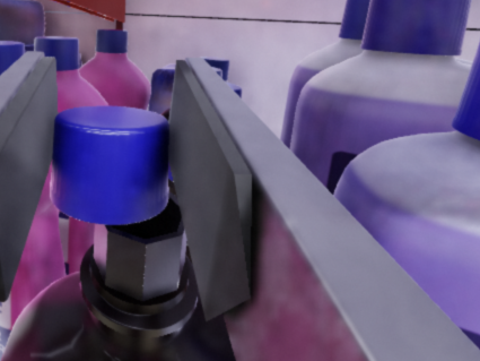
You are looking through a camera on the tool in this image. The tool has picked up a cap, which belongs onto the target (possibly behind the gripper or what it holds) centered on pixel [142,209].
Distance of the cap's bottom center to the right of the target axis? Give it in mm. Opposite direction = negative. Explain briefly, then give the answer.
Bottom at [109, 192], target at [142, 209]
Gap along the axis ≈ 4.2 mm
Pushed straight on, it lands at [108, 207]
Its miss has a component of 34.2 px to the left
Scale that way ≈ 4.07 px/mm
Offset = 34.2 / 4.07 = 8.4 mm
So: -8.4
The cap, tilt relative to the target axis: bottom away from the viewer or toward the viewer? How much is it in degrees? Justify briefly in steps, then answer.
If it were straight, the cap would be seen about 58° from end-on
It's seen about 64° from end-on
Its upper end leans 64 - 58 = 6° away from the viewer, so its bottom points toward the viewer
So: Toward, 6°
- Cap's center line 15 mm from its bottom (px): [111, 131]
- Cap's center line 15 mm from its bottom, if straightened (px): [111, 134]
